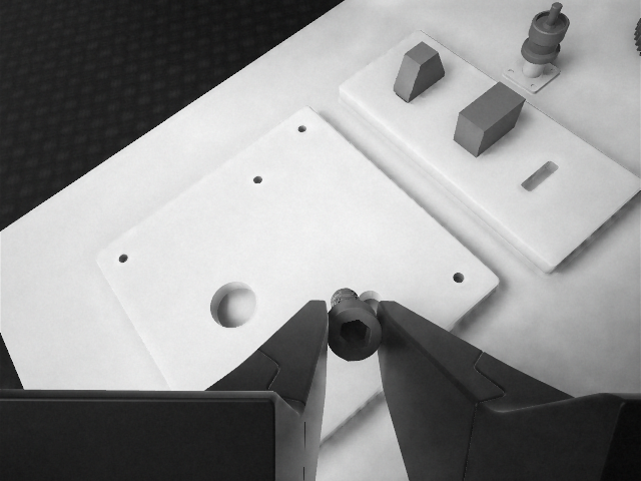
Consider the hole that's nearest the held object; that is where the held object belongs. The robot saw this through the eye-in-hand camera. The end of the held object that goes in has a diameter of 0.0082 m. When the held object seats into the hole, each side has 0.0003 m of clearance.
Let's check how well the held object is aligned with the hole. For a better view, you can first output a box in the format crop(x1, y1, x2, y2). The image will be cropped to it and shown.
crop(230, 190, 410, 370)
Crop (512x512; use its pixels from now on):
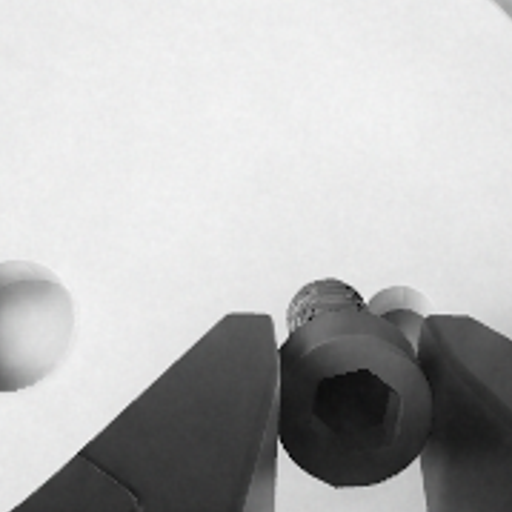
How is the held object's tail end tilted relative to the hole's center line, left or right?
Right
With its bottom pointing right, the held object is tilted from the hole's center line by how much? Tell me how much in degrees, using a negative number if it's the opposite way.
-3
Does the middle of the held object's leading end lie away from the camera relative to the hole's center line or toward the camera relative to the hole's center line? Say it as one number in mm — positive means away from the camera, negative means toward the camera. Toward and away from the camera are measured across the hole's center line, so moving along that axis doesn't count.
-6
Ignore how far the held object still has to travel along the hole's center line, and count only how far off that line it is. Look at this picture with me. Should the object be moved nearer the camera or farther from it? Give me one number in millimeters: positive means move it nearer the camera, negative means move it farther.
-6 mm
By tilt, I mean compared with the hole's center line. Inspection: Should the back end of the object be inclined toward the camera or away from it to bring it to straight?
The back end should be inclined 34° away from the camera.
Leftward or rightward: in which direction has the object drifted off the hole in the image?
Leftward
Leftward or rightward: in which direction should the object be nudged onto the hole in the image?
Rightward
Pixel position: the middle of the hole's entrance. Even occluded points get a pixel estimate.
(399, 321)
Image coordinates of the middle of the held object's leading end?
(326, 316)
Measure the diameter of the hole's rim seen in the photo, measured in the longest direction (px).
74 px
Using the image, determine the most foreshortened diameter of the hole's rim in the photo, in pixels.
70 px
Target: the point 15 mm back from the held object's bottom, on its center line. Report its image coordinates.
(340, 362)
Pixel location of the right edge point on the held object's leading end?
(366, 308)
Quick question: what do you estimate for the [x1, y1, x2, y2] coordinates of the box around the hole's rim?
[362, 286, 436, 356]
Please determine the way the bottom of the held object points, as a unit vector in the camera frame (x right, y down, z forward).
[-0.03, -0.14, 0.99]
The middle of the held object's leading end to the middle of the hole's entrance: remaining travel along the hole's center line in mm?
25 mm
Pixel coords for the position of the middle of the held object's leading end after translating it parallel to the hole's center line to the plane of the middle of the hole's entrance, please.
(343, 377)
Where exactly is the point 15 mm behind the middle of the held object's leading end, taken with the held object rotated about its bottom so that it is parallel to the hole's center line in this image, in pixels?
(312, 267)
